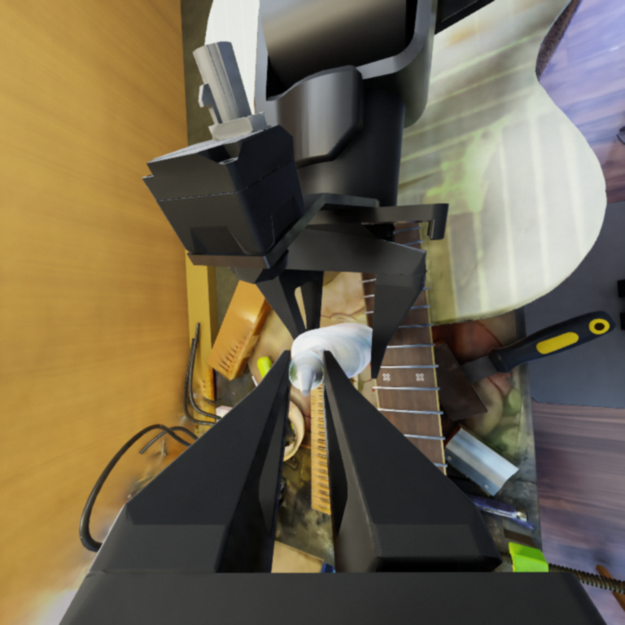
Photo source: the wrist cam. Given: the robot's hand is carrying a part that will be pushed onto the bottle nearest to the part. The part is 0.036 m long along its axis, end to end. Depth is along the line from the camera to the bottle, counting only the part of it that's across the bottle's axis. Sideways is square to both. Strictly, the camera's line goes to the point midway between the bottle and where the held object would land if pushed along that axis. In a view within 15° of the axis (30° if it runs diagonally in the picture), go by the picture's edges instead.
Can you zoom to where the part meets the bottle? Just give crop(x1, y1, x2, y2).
crop(190, 300, 330, 440)
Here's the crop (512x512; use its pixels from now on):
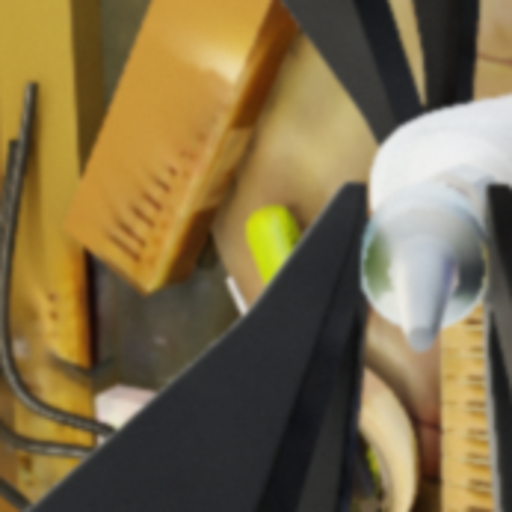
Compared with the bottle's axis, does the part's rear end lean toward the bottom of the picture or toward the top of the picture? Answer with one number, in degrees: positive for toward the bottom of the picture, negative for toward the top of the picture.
11.6
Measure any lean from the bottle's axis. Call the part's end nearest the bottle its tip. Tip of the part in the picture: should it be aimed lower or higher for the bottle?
lower
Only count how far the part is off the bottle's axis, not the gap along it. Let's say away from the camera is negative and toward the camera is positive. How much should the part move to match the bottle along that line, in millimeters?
+1.5 mm
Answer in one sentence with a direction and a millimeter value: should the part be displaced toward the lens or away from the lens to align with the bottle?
It should be displaced 1.5 mm toward the lens.
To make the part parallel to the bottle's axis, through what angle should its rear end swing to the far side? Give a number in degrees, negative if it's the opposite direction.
21.7
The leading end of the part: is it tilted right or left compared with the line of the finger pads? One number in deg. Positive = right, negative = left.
0.2
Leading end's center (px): [426, 243]
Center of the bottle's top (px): [446, 215]
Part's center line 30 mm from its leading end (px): [421, 319]
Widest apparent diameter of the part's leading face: 124 px
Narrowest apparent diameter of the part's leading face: 122 px
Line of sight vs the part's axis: 13.9°
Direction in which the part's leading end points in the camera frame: [-0.01, -0.02, 1.00]
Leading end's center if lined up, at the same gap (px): [428, 224]
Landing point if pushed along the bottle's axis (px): [444, 234]
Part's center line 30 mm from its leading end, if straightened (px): [299, 309]
